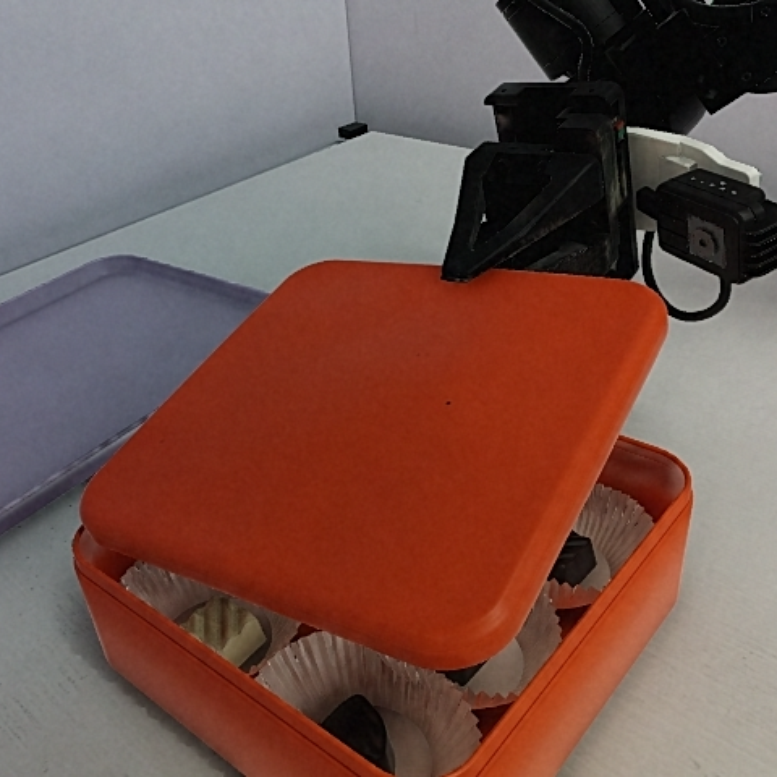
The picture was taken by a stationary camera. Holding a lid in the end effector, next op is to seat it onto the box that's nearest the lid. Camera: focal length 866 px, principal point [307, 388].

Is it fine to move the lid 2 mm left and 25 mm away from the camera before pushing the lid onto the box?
Not yet. That move goes the wrong way. Swing the lid's back end 10° right and 5° away from the camera, pivoting on its bottom. Twist it 8° clockwise, as seen from its back end. Move the lid 2 mm left and 25 mm towards the camera. Then push it straight on.
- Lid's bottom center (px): [372, 416]
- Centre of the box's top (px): [376, 502]
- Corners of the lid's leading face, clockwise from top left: [311, 270], [686, 300], [489, 695], [62, 531]
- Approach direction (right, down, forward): [0.12, 0.84, 0.53]
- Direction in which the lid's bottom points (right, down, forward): [0.29, 0.76, 0.58]
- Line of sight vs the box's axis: 50°
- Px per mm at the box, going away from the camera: 1.7
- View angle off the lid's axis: 51°
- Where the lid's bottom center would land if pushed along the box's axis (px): [377, 464]
